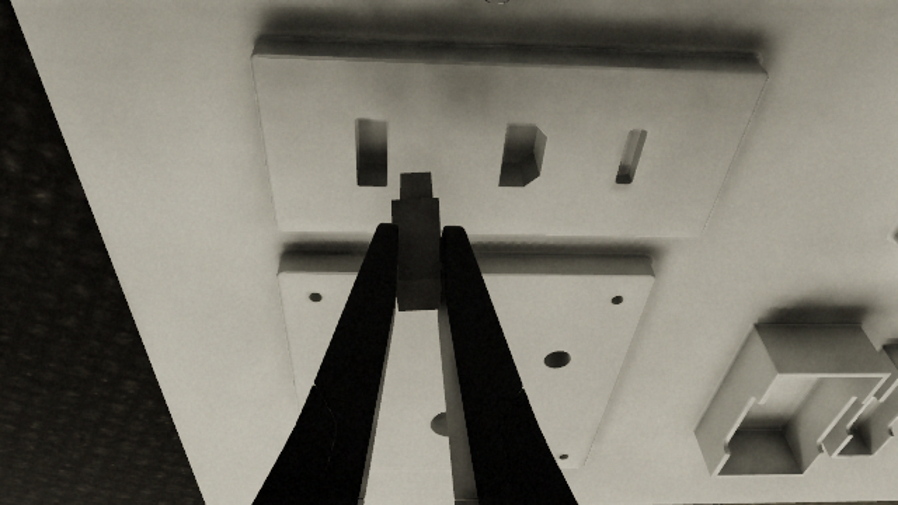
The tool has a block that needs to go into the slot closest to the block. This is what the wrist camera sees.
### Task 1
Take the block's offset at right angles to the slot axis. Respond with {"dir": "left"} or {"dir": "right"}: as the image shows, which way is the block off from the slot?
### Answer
{"dir": "right"}
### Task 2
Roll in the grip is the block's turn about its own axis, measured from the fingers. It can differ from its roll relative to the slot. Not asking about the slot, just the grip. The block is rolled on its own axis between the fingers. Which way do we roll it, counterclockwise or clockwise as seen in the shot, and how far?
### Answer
Clockwise, 7°
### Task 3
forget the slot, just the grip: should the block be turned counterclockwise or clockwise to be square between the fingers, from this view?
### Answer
clockwise
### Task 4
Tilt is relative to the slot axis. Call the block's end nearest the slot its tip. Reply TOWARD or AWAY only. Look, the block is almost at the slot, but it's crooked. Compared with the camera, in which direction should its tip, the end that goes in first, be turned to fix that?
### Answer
AWAY
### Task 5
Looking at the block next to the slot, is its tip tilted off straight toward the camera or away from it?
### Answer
Its tip is tilted off toward the camera.
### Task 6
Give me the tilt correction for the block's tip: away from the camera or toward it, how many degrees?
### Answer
Away from the camera, 6°
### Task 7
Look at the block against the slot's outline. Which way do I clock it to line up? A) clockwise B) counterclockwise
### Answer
A
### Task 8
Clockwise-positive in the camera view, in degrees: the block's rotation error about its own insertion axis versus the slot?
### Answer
-6°
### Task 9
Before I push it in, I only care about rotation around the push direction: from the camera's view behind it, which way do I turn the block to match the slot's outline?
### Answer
Clockwise
